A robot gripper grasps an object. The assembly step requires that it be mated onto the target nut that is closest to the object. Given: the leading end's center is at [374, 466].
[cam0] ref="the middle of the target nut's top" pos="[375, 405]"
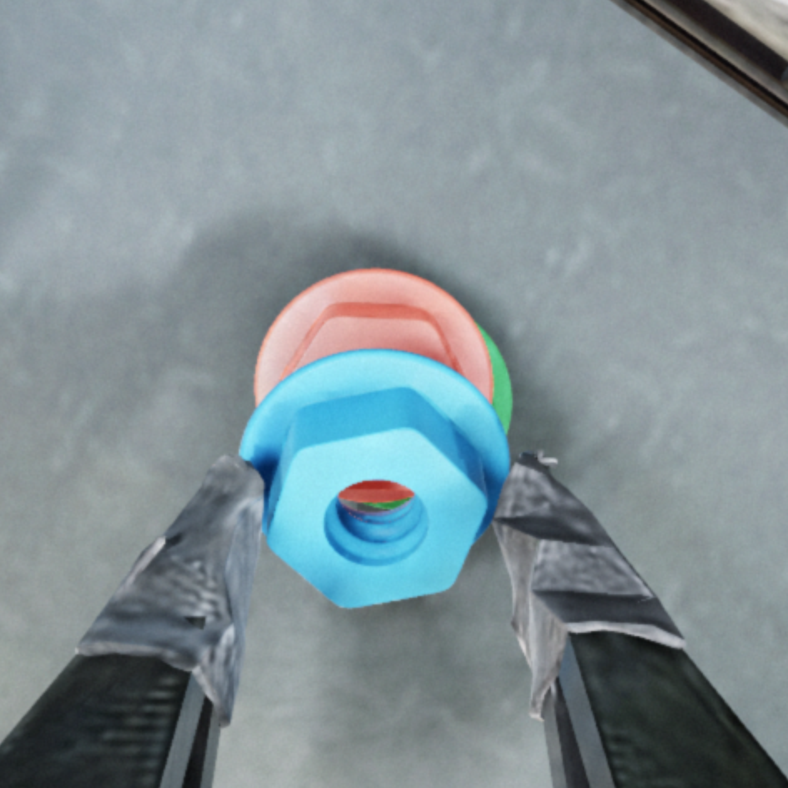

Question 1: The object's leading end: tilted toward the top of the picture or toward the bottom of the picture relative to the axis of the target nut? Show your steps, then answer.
Leading end at [374, 466]
10 mm back along its center line: [375, 510]
If it were straight, that would be at [375, 489]
The difference has a component of 22.0 px toward the bottom of the picture
At about 8.01 px/mm, that's 22.0 / 8.01 = 2.7 mm
Its tail end leans asin(2.7 / 10) = 16° that way, so its leading end points toward the top of the picture
Final answer: up
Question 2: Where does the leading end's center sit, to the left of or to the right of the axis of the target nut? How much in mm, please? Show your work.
Leading end at [374, 466], target nut at [375, 405]
Gap along the axis ≈ 8.7 mm
Pushed straight on, it lands at [373, 448]
Its miss has a component of 2.5 px to the left
Scale that way ≈ 7.43 px/mm
Offset = 2.5 / 7.43 = 0.3 mm
Final answer: left, 0.3 mm
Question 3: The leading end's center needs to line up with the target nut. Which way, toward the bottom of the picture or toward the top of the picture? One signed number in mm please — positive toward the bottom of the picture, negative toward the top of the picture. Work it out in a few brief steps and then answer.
Leading end at [374, 466], target nut at [375, 405]
Gap along the axis ≈ 8.7 mm
Pushed straight on, it lands at [373, 448]
Its miss has a component of 42.4 px toward the bottom of the picture
Scale that way ≈ 7.21 px/mm
Offset = 42.4 / 7.21 = 5.9 mm
Final answer: -5.9
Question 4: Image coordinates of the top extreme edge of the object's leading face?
[374, 344]
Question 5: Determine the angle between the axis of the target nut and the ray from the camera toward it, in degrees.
13°
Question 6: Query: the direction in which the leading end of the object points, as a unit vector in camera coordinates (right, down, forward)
[-0.02, -0.47, 0.88]
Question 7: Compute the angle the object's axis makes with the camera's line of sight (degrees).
32°
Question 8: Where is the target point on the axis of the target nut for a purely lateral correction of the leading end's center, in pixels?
[376, 421]
